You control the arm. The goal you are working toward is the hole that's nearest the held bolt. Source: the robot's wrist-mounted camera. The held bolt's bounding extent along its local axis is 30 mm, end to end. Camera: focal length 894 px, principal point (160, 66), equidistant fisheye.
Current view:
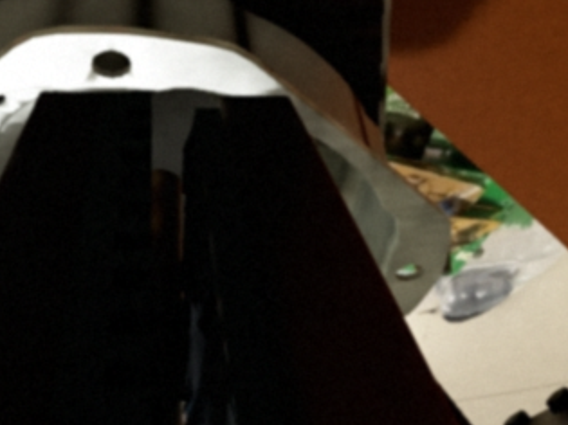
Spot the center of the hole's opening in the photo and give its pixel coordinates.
(111, 64)
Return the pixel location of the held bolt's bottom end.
(159, 177)
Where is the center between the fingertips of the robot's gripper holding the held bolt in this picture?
(161, 226)
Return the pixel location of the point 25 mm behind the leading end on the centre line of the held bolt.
(158, 415)
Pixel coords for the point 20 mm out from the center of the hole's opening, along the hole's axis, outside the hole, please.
(105, 209)
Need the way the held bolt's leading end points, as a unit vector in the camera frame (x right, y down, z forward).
[0.01, -0.72, 0.69]
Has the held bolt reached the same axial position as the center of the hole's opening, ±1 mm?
No
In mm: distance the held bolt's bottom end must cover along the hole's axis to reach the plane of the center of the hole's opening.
17.4 mm
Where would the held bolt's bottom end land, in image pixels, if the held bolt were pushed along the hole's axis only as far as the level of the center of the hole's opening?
(158, 52)
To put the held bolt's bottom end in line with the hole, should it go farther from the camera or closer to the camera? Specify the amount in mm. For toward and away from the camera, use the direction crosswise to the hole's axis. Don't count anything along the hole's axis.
Farther, 2.0 mm
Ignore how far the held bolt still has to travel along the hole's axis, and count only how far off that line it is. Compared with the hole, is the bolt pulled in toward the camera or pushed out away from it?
Pulled in
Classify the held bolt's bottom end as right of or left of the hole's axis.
Right
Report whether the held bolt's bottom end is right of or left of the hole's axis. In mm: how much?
Right, 5.3 mm
